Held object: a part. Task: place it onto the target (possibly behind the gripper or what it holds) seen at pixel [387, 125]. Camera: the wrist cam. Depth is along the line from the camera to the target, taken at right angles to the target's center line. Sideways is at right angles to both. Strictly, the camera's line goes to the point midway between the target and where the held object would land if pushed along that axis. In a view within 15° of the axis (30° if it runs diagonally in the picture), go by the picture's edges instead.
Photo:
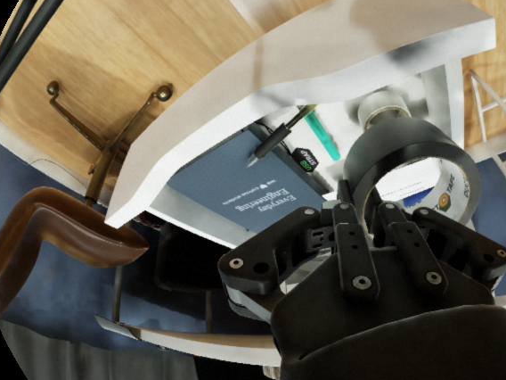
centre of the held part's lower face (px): (400,172)
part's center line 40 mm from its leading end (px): (415,201)
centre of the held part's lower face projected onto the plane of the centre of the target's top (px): (384,130)

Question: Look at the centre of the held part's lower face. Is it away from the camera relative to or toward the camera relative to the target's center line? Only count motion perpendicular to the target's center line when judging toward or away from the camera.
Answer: away

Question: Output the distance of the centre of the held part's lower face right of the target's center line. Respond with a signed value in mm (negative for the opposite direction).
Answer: -4.4

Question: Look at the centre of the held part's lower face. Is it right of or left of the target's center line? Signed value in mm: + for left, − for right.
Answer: 4.4

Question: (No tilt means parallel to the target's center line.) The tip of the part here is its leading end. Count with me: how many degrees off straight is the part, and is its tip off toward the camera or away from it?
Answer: 24 degrees, away from the camera.
